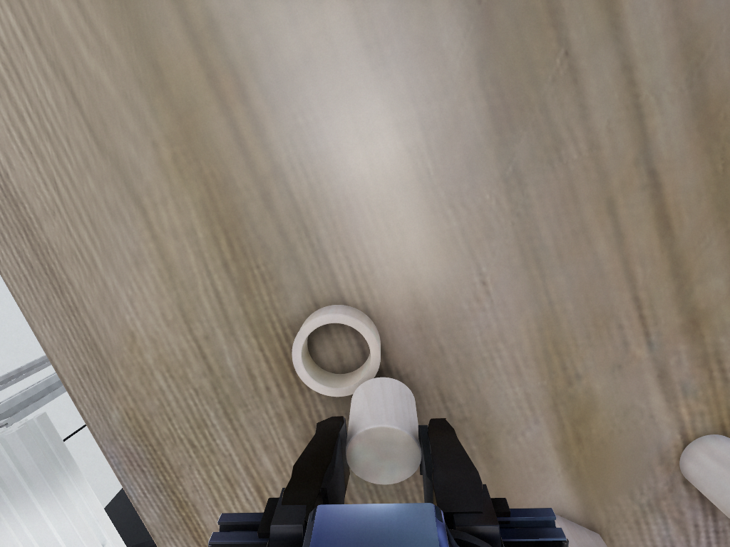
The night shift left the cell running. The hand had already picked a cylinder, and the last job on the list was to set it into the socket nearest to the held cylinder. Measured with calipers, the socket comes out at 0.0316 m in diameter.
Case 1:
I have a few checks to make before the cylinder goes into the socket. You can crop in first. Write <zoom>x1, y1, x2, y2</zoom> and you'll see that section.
<zoom>290, 230, 590, 530</zoom>
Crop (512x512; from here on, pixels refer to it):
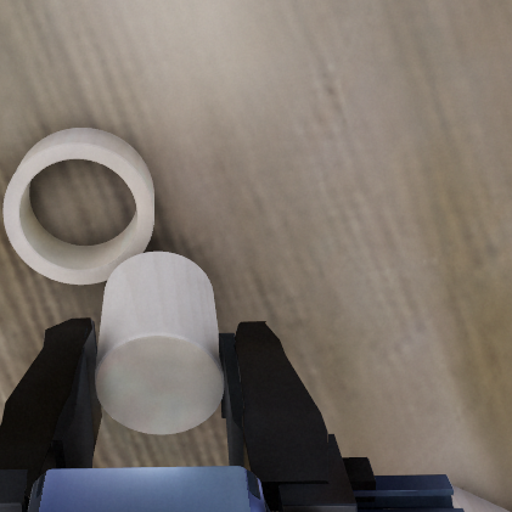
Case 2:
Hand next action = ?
Swing the cylinder's tail end 8 degrees closer to the camera, pivoting on its leading end. Shift the cylinder 23.7 mm left and 17.6 mm closer to the camera. Then guide it straight in.
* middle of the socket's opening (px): (78, 216)
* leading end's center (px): (158, 297)
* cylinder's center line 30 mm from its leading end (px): (159, 386)
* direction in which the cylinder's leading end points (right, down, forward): [0.04, -0.33, 0.94]
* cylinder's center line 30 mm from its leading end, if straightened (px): (159, 371)
